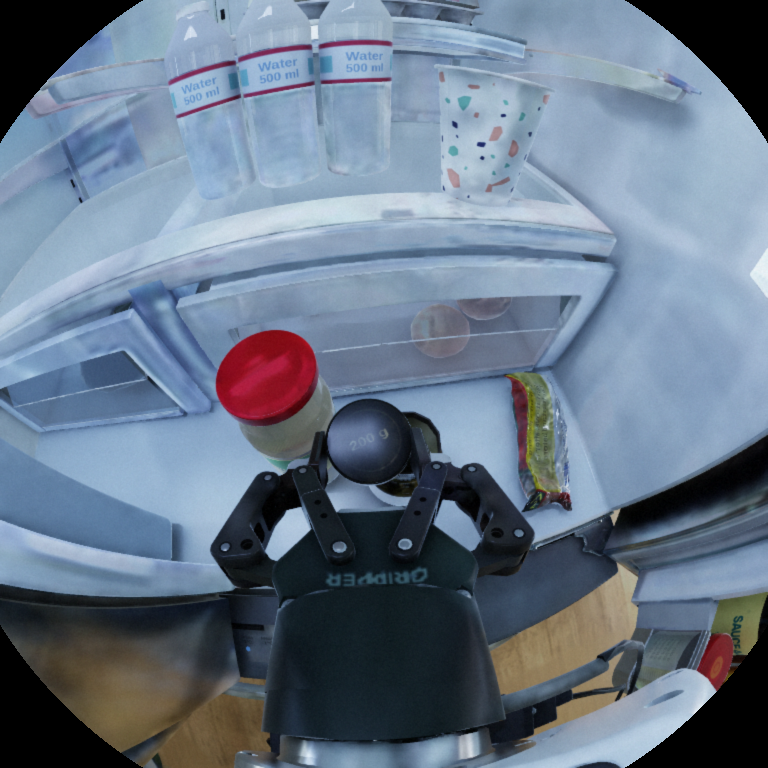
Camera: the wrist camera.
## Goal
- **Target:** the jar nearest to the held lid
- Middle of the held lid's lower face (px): (369,443)
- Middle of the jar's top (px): (407,441)
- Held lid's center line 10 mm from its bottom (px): (369,440)
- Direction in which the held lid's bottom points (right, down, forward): [-0.02, 0.37, 0.93]
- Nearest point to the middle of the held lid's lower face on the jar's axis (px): (409,431)
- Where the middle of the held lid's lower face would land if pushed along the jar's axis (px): (370,452)

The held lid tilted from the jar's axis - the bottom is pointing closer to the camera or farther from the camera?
Farther

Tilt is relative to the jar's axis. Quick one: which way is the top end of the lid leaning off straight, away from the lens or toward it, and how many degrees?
Toward the lens, 10°

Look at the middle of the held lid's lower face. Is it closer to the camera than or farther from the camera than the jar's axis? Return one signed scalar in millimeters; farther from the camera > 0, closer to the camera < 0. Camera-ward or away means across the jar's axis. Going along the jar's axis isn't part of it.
-11

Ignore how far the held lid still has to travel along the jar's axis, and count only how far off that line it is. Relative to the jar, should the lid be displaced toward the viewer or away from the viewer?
Away from the viewer
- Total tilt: 10 degrees
